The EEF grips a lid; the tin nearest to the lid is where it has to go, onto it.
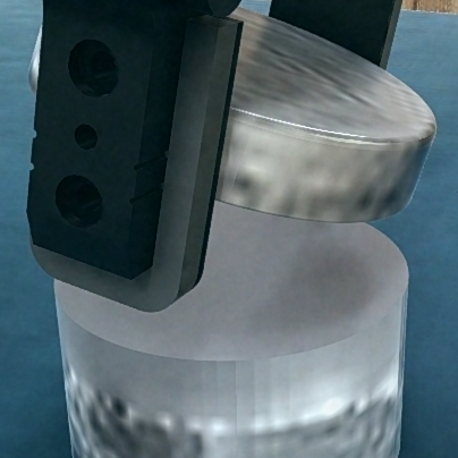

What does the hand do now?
Swing the lid's top 19 deg left, pivoting on its lower end. Then slide it straight on.
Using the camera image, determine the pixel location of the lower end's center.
[227, 126]
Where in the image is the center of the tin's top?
[233, 266]
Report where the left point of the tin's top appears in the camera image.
[54, 272]
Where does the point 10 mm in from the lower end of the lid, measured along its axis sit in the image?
[247, 66]
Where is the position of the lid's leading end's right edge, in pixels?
[409, 180]
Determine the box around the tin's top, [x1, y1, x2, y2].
[56, 197, 409, 361]
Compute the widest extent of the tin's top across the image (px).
353 px
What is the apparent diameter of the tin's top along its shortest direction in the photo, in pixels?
163 px
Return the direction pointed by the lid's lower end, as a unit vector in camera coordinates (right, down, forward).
[-0.33, 0.86, 0.38]
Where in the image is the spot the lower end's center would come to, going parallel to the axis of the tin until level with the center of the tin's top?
[231, 267]
